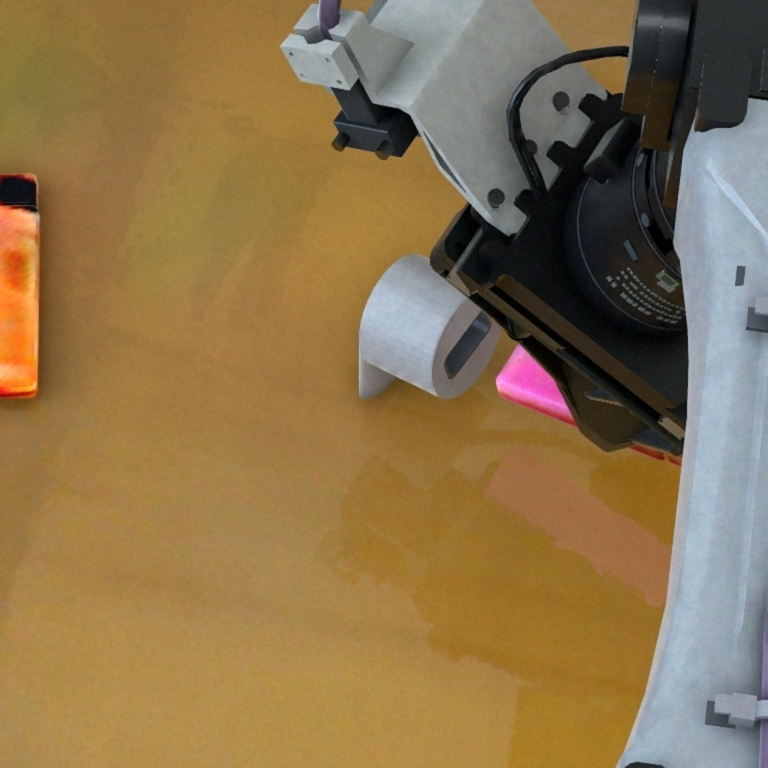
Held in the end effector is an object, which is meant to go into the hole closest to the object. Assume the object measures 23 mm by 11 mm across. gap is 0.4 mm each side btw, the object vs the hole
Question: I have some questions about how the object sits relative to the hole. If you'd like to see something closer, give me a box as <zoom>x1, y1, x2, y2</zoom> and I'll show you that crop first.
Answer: <zoom>400, 240, 560, 400</zoom>
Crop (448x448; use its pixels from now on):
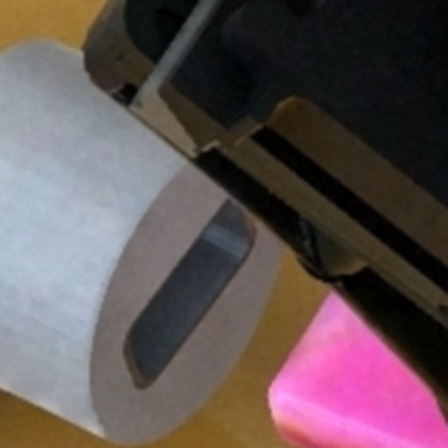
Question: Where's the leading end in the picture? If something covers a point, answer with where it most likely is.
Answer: (309, 345)
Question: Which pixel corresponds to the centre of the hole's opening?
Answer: (190, 290)
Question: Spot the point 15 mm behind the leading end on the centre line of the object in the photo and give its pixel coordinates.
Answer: (415, 388)
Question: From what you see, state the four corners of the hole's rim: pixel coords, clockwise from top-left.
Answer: (235, 191), (254, 245), (145, 389), (125, 337)
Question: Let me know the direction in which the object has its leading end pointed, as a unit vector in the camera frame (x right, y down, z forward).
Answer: [-0.84, -0.34, 0.42]
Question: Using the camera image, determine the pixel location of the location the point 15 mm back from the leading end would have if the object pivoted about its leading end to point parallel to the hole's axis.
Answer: (409, 393)
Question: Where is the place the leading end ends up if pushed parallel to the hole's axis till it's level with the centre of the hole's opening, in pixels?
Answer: (201, 294)
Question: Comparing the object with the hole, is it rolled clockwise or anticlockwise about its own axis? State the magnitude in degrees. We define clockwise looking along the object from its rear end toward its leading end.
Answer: Clockwise, 1.8°
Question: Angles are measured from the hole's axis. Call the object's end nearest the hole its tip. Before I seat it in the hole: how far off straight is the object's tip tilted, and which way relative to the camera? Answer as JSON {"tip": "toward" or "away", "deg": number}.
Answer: {"tip": "toward", "deg": 3.8}
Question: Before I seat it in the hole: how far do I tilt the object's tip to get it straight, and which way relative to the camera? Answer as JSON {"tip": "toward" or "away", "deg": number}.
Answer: {"tip": "away", "deg": 3.8}
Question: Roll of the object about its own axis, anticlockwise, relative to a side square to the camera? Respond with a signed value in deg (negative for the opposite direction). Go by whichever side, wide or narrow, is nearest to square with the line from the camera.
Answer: -27.3
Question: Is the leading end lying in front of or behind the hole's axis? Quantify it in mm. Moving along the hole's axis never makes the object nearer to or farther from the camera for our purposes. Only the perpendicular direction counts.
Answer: Behind, 3.1 mm
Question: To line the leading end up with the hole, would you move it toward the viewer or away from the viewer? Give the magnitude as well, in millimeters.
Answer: Toward, 3.1 mm
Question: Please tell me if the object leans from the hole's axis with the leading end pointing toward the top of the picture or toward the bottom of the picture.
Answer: Down
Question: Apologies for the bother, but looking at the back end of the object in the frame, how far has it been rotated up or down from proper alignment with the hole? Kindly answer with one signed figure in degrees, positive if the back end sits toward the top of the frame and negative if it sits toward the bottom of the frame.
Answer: +3.4°
